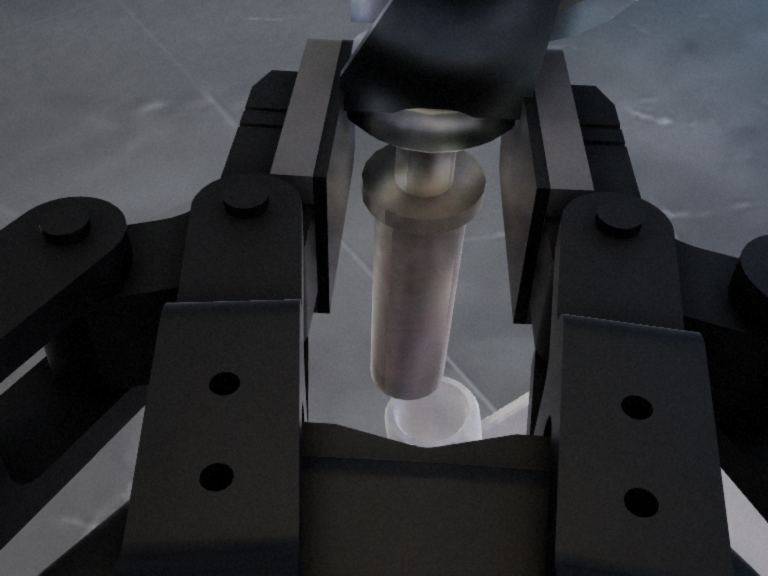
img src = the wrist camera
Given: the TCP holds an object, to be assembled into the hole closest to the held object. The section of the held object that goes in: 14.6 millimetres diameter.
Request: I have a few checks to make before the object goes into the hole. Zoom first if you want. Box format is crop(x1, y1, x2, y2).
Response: crop(230, 160, 540, 470)
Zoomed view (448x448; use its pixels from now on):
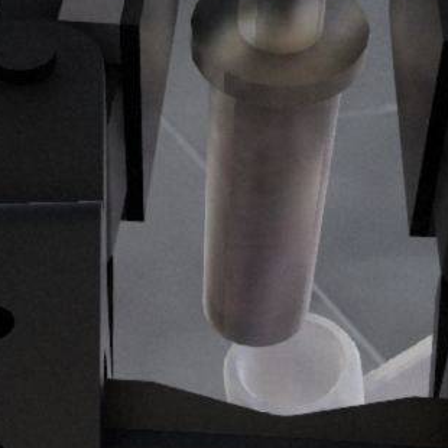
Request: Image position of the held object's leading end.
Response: (255, 313)
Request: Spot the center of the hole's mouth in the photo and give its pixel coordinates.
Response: (290, 361)
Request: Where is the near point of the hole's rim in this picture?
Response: (297, 404)
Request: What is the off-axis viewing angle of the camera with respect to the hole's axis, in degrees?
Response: 37
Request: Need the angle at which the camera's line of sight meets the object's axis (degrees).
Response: 35
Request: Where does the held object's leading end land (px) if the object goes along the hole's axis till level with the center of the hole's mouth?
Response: (263, 369)
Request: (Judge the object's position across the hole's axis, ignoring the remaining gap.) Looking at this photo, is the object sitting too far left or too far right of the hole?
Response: It's sitting too far left.
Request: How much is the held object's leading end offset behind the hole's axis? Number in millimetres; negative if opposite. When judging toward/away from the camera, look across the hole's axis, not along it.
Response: -0.8
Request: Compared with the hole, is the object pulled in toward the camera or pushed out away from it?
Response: Pulled in
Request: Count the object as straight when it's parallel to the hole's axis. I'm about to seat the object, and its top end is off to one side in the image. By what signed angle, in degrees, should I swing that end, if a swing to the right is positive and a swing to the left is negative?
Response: -9°
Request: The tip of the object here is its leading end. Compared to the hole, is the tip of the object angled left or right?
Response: Left.
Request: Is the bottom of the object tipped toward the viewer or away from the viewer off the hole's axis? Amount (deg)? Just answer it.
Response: 5° away
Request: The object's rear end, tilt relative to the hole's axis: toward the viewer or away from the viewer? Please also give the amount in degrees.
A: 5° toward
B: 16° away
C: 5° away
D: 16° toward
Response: A
